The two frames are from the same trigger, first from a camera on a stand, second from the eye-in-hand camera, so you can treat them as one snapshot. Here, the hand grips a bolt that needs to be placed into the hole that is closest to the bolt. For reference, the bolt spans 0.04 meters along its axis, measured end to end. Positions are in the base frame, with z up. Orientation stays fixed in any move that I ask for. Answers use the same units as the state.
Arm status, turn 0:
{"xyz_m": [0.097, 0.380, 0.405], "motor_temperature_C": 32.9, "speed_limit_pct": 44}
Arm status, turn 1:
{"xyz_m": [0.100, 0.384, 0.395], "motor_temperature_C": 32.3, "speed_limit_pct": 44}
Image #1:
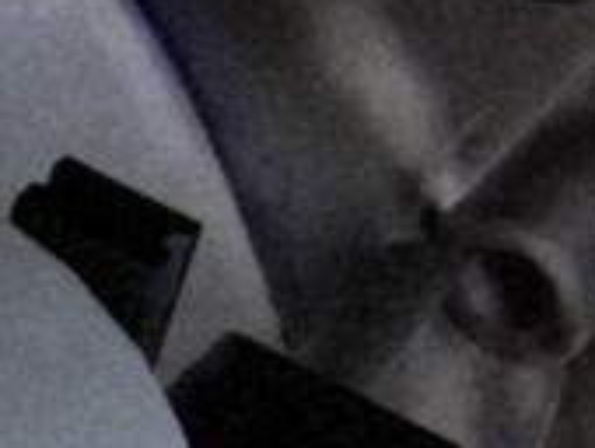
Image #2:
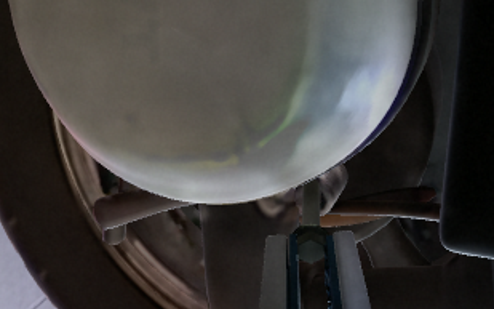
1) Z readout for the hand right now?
0.395

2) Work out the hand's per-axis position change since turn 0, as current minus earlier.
[0.003, 0.004, -0.010]
